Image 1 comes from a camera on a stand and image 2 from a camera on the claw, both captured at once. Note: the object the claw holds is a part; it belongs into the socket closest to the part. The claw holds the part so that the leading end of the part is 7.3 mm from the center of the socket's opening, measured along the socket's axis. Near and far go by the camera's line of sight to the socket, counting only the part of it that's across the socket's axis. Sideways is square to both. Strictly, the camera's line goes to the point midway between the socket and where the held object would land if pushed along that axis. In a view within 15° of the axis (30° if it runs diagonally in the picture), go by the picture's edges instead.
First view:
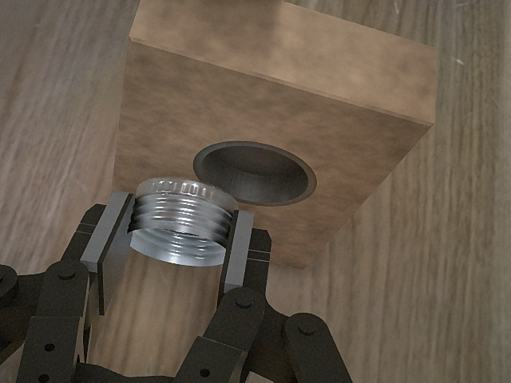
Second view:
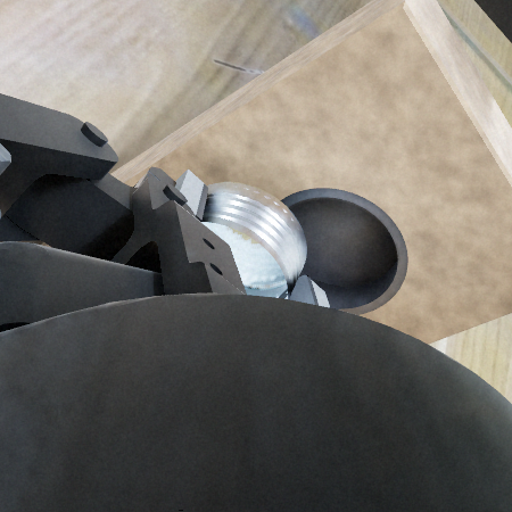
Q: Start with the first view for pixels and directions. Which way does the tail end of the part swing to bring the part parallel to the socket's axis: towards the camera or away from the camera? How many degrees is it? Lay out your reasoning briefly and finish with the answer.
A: If it were straight, the part would be seen about 63° from end-on
It's seen about 68° from end-on
Its tail end leans 68 - 63 = 5° away from the camera, so its leading end points towards the camera
Final answer: 5° towards
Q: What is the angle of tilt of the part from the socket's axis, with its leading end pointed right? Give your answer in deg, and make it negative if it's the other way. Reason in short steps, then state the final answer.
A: Leading end at (188, 198)
10 mm back along its center line: (182, 224)
If it were straight, that would be at (181, 223)
The difference has a component of 0.9 px right
At about 2.98 px/mm, that's 0.9 / 2.98 = 0.3 mm
Its tail end leans asin(0.3 / 10) = 2° that way, so its leading end points left
Final answer: -2
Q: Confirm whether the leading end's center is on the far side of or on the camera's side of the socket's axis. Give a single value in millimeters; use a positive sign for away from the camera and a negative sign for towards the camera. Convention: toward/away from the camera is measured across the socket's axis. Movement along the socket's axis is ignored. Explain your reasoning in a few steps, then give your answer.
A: The first view: leading end at (188, 198), socket at (254, 176)
The second view: leading end at (244, 236), socket at (331, 255)
Let g be the gap along the axis, d the offset away from the first view's camera, and s the offset to the right in the first view
s ≈ -20.4 mm
In the first view it looks 11.6 mm out along the axis: 0.87 g + 0.5 d + 0.03 s = 11.6
In the second view it looks -23.5 mm across the axis (right is positive): -0.55 d + 0.84 s = -23.5
Solving: g = 7.4 mm, d = 11.6 mm
Final answer: +11.6
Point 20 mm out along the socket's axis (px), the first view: (244, 229)
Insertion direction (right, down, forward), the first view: [0.16, -0.86, 0.48]
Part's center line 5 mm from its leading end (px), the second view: (237, 248)
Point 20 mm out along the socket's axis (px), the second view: (315, 299)
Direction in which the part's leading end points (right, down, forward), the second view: [0.26, -0.63, 0.73]
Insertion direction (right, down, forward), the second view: [0.22, -0.57, 0.79]
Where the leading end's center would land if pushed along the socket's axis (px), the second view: (251, 222)
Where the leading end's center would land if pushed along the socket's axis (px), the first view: (192, 179)
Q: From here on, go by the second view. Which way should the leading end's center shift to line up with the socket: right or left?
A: Right
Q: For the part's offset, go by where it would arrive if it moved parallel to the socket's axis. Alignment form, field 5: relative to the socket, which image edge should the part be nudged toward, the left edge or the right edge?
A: Right edge
